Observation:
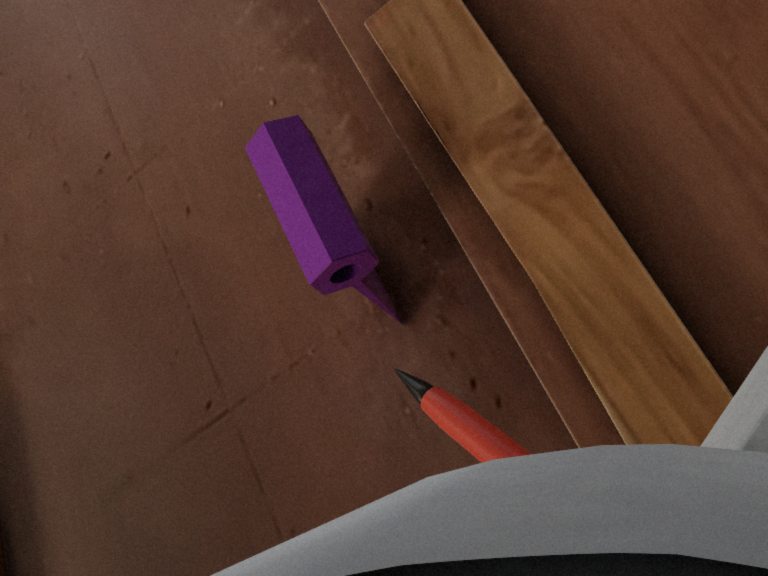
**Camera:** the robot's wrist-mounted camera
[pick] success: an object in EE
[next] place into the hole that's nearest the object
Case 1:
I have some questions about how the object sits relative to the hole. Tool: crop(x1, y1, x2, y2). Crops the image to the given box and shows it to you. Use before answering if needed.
crop(250, 240, 540, 530)
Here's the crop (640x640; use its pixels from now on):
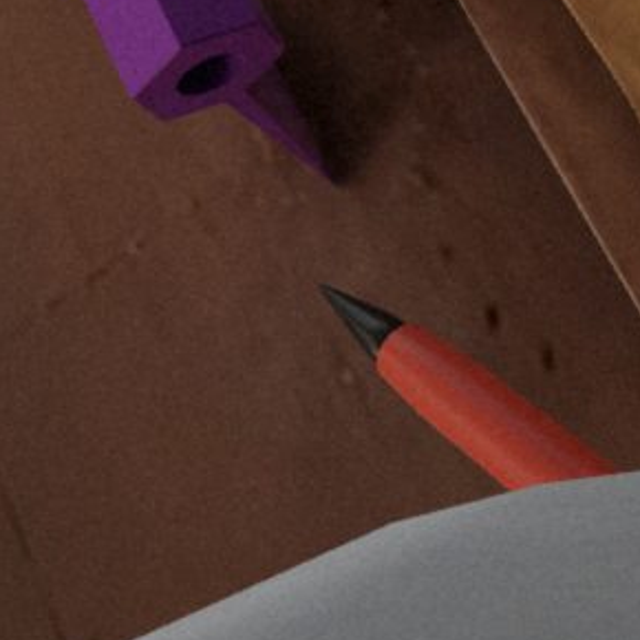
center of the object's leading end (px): [320, 286]
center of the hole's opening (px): [210, 74]
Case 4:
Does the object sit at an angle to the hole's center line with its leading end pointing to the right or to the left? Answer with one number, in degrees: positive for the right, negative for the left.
-21
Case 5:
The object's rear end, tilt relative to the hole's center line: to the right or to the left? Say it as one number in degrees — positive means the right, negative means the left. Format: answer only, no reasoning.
21
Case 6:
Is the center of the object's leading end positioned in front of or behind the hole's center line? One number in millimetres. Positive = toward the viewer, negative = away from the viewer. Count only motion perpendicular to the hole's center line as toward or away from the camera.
-1
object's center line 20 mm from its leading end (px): [434, 377]
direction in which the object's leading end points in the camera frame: [-0.66, -0.47, 0.59]
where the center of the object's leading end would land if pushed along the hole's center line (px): [215, 77]
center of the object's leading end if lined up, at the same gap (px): [315, 284]
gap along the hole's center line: 32 mm
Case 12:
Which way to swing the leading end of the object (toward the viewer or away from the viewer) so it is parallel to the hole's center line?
toward
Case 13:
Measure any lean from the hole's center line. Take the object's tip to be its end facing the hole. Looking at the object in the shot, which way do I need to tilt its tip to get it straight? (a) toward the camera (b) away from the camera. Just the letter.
a
